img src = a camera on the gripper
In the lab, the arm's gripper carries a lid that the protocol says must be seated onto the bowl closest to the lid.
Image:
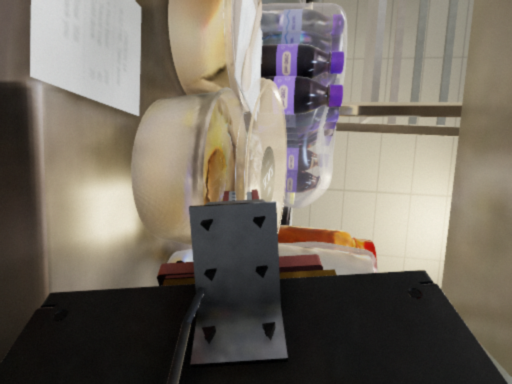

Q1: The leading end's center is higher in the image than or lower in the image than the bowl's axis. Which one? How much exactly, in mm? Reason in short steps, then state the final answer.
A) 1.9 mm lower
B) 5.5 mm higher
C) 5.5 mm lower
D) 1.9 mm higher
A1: Leading end at (264, 172), bowl at (230, 172)
Gap along the axis ≈ 32.4 mm
Pushed straight on, it lands at (227, 170)
Its miss has a component of 2.2 px up in the image
Scale that way ≈ 1.14 px/mm
Offset = 2.2 / 1.14 = 1.9 mm
Answer: D
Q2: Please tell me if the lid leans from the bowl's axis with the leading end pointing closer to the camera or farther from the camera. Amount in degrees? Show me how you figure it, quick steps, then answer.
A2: If it were straight, the lid would be seen about 81° from end-on
It's seen about 76° from end-on
Its back end leans 81 - 76 = 5° closer to the camera, so its leading end points farther from the camera
Answer: farther, 5°
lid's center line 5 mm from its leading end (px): (270, 172)
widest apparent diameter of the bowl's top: 166 px
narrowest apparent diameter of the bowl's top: 44 px
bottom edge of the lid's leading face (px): (260, 259)
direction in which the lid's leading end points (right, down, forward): [-0.96, -0.06, 0.26]
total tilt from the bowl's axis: 5°
